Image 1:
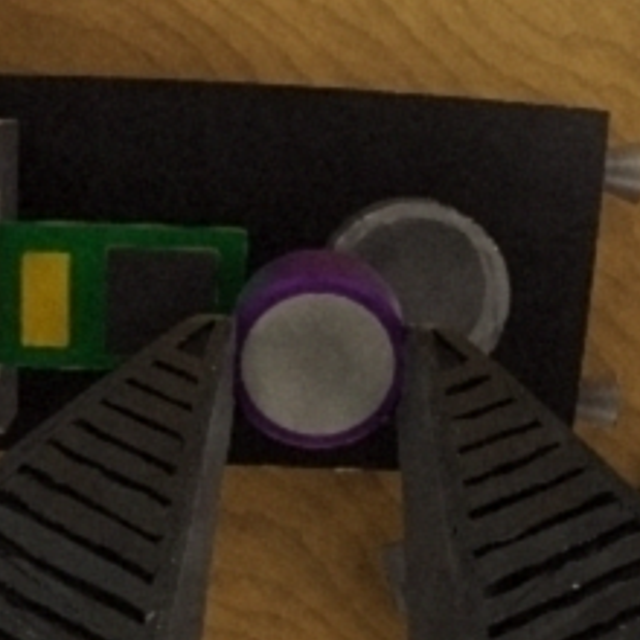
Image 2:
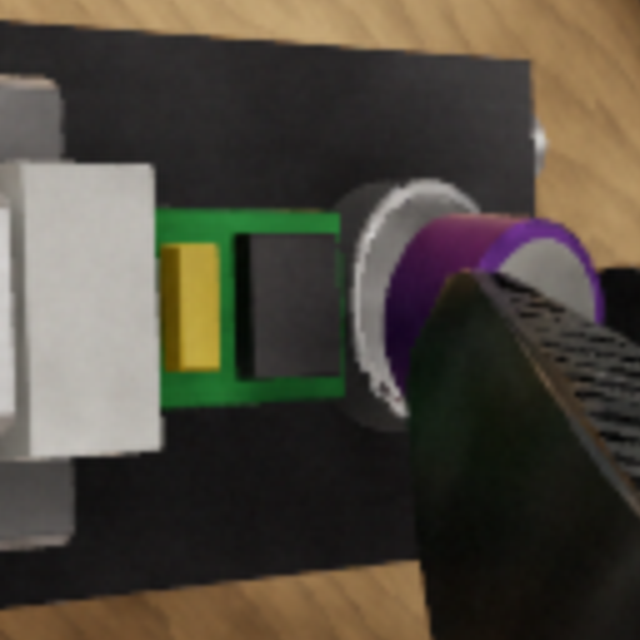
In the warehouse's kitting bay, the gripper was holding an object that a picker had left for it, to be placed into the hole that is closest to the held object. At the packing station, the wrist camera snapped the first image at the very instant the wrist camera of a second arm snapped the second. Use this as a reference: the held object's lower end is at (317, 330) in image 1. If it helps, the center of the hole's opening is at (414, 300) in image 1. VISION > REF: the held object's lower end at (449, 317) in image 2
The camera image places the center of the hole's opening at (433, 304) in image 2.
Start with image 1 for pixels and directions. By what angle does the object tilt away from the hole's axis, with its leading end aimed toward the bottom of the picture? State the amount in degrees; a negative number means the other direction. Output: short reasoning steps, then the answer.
Leading end at (317, 330)
10 mm back along its center line: (317, 366)
If it were straight, that would be at (324, 356)
The difference has a component of 10.0 px toward the bottom of the picture
At about 10.08 px/mm, that's 10.0 / 10.08 = 1.0 mm
Its back end leans asin(1.0 / 10) = 6° that way, so its leading end points toward the top of the picture
Final answer: -6
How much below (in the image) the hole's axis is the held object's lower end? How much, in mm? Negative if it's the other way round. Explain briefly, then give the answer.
Leading end at (317, 330), hole at (414, 300)
Gap along the axis ≈ 11.5 mm
Pushed straight in, it lands at (310, 306)
Its miss has a component of 4.6 px toward the bottom of the picture
Scale that way ≈ 8.4 px/mm
Offset = 4.6 / 8.4 = 0.5 mm
Final answer: 0.5
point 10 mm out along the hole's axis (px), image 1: (429, 320)
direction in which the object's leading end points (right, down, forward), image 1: [0.01, -0.31, 0.95]
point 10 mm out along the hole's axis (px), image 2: (521, 301)
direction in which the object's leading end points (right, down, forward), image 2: [-0.70, -0.09, 0.70]
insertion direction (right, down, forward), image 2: [-0.74, 0.01, 0.67]
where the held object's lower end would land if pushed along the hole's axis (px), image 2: (347, 320)
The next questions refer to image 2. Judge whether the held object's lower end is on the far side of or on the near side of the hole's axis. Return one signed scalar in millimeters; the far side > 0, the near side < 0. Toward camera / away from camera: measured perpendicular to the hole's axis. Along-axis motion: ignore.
-12.2
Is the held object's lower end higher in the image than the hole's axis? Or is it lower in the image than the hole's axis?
lower
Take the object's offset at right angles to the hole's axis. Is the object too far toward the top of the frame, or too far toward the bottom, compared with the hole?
Too far toward the bottom
